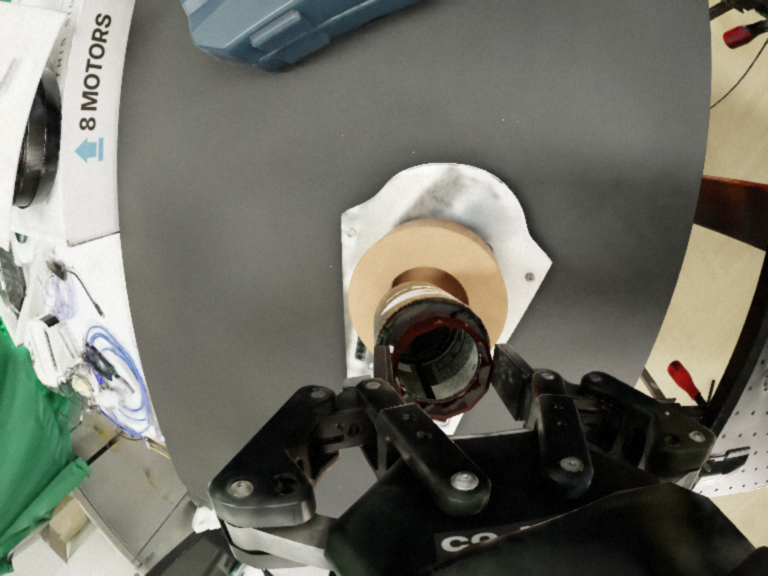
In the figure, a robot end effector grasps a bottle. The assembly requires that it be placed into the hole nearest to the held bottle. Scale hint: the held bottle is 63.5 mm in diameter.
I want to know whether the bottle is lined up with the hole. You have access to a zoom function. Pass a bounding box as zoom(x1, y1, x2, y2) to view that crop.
zoom(260, 200, 570, 510)
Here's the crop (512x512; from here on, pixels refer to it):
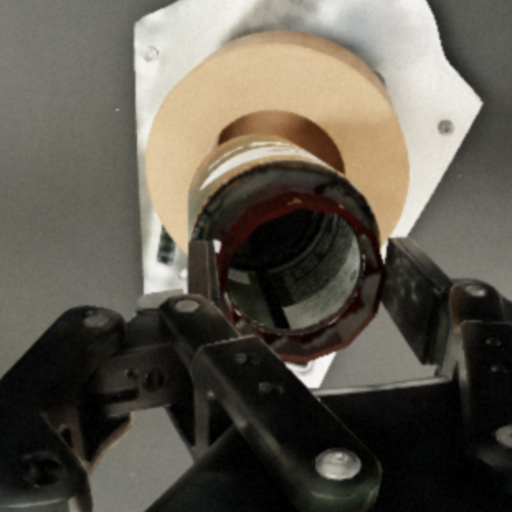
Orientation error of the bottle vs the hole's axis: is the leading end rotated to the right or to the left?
left
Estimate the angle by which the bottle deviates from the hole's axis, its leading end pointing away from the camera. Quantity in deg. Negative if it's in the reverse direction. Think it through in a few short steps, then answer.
Leading end at x=256, y=200
50 mm back along its center line: x=271, y=228
If it were straight, that would be at x=238, y=254
The difference has a component of 31.0 px nearer to the camera
At about 2.26 px/mm, that's 31.0 / 2.26 = 13.7 mm
Its tail end leans asin(13.7 / 50) = 16° that way, so its leading end points further from the camera
Final answer: 16
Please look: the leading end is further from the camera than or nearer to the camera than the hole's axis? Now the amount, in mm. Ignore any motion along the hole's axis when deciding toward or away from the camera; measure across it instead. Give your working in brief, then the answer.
Leading end at x=256, y=200, hole at x=274, y=178
Gap along the axis ≈ 11.4 mm
Pushed straight in, it lands at x=259, y=191
Its miss has a component of 16.6 px further from the camera
Scale that way ≈ 1.91 px/mm
Offset = 16.6 / 1.91 = 8.7 mm
Final answer: further, 8.7 mm
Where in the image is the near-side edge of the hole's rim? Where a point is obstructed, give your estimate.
x=294, y=113
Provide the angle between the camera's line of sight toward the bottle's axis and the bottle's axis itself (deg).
14°
